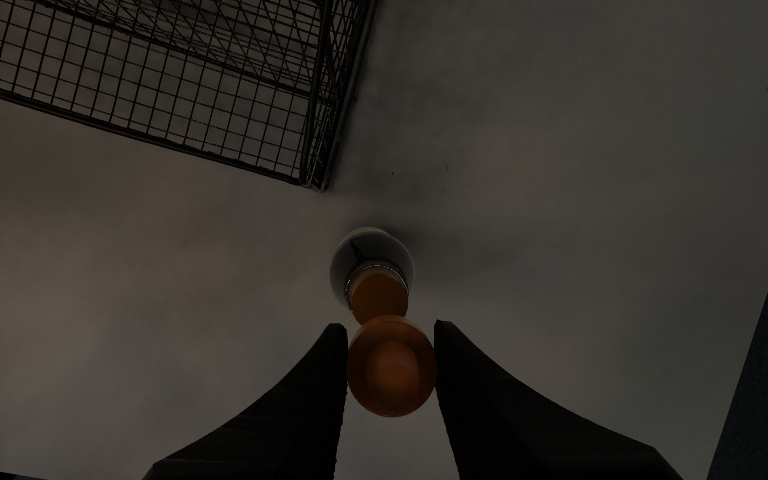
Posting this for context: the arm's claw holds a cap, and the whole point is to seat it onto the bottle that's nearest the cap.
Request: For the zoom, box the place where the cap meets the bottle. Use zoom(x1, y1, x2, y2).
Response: zoom(190, 160, 510, 480)
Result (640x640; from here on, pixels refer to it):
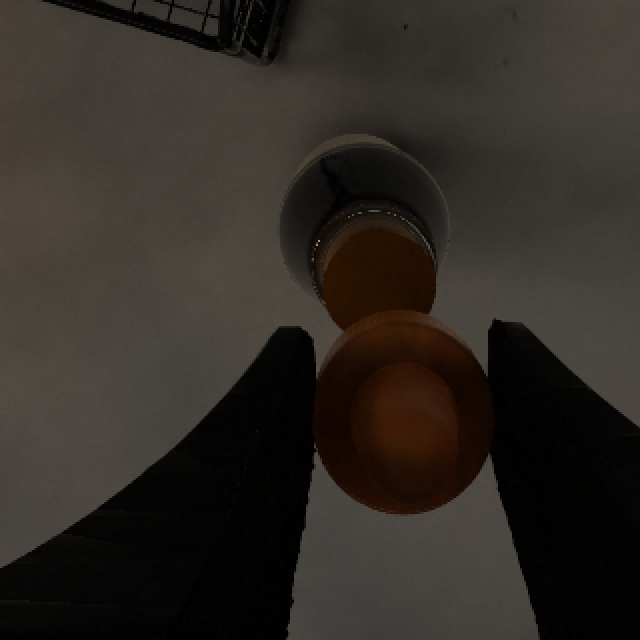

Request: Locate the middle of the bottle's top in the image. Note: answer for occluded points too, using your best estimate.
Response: [379, 287]

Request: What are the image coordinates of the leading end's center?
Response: [399, 394]

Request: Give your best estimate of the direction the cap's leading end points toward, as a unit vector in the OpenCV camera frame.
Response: [-0.02, 0.16, 0.99]

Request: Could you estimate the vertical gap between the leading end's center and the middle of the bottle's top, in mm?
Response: 23.2 mm

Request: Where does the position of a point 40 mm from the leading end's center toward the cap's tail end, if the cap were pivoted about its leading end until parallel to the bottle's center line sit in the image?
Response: [431, 528]

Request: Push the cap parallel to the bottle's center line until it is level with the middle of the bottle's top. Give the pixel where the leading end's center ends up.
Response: [389, 349]

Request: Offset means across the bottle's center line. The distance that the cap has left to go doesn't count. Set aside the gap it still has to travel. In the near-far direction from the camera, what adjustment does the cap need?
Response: Move it nearer the camera.

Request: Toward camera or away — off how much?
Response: 14.3 mm away from the camera.

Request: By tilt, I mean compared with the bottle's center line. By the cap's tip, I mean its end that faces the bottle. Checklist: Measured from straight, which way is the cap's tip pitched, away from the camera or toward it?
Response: The tip is pitched 14.6° away from the camera.
